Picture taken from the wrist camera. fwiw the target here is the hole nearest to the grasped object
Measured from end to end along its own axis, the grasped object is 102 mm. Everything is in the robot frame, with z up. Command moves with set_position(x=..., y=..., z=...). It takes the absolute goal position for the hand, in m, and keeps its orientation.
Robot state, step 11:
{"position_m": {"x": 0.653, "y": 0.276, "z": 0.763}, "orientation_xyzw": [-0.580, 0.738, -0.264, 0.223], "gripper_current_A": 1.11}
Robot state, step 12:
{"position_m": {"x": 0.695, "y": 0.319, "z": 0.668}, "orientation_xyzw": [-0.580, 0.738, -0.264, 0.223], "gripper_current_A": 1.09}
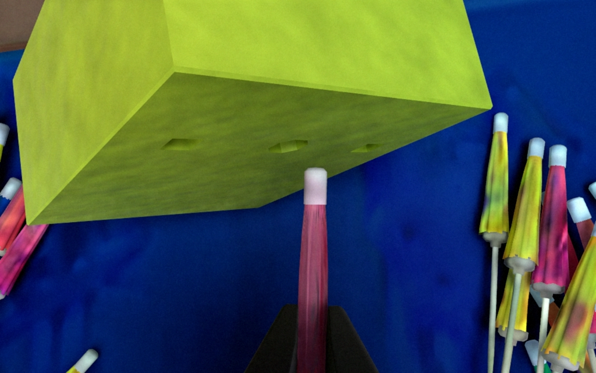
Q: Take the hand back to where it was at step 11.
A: set_position(x=0.653, y=0.276, z=0.763)
